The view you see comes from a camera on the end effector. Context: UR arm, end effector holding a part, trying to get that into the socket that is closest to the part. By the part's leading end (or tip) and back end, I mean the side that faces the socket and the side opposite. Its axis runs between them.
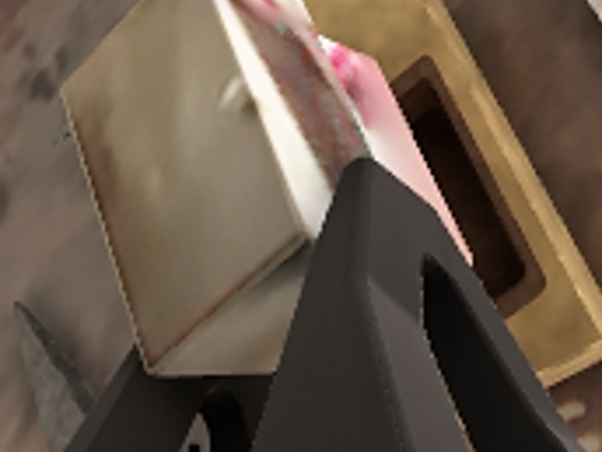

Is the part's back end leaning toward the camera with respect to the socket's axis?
no

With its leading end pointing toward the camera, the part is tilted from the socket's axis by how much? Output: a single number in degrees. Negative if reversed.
+6

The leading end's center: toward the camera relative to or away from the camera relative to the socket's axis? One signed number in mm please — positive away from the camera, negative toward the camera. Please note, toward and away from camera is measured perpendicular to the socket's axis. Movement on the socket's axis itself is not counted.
0

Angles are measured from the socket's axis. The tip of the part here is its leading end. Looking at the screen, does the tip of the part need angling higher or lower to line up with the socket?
Lower
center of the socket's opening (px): [421, 211]
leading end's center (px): [373, 197]
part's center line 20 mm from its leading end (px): [298, 187]
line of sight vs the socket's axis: 22°
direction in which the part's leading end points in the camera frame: [0.59, 0.24, 0.77]
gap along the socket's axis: 19 mm
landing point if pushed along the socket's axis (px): [418, 212]
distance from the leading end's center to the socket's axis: 0 mm
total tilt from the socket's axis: 8°
